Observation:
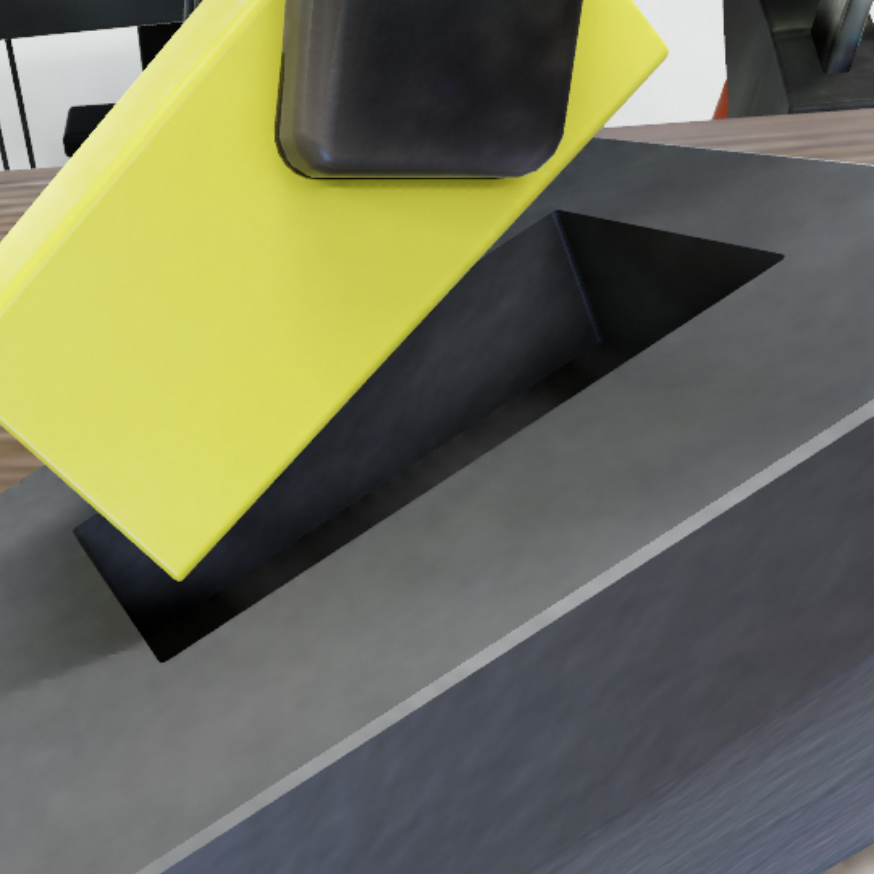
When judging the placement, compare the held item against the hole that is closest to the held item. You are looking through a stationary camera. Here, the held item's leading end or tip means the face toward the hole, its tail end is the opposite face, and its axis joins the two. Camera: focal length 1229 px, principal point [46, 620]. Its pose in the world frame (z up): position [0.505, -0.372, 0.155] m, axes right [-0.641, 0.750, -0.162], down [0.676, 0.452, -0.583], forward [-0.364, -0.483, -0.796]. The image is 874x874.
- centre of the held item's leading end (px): [357, 316]
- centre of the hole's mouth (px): [380, 411]
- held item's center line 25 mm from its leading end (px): [176, 127]
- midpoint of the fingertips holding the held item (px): [346, 175]
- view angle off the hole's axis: 63°
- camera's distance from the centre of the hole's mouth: 13.0 cm
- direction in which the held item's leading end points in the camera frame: [0.73, 0.60, 0.32]
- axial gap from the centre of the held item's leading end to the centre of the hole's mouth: 10.1 mm
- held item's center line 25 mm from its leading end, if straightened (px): [245, 75]
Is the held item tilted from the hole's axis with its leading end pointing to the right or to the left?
right
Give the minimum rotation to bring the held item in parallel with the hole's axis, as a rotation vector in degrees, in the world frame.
[-14, -9, -5]
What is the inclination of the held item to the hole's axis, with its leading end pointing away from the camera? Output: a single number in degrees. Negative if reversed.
-3
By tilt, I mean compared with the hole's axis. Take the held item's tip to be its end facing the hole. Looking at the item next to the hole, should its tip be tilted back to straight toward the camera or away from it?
Its tip should be tilted back away from the camera.
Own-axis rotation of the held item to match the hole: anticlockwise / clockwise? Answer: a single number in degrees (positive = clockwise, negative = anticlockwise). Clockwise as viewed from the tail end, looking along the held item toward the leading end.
0
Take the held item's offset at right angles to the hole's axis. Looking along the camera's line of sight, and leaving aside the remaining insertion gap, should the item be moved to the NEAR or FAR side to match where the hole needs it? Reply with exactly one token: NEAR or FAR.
NEAR
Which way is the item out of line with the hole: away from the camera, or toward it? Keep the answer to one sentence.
It is out of line away from the camera.
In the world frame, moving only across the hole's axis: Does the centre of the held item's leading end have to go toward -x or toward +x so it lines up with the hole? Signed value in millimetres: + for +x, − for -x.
1.7
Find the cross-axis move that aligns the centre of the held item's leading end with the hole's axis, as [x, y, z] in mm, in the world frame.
[1.7, -0.7, -0.4]
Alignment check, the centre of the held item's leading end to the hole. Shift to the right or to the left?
left
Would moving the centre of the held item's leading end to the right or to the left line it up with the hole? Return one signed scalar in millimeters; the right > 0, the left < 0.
-1.8
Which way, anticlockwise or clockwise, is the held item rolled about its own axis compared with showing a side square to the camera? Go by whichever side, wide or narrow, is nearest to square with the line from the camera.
anticlockwise
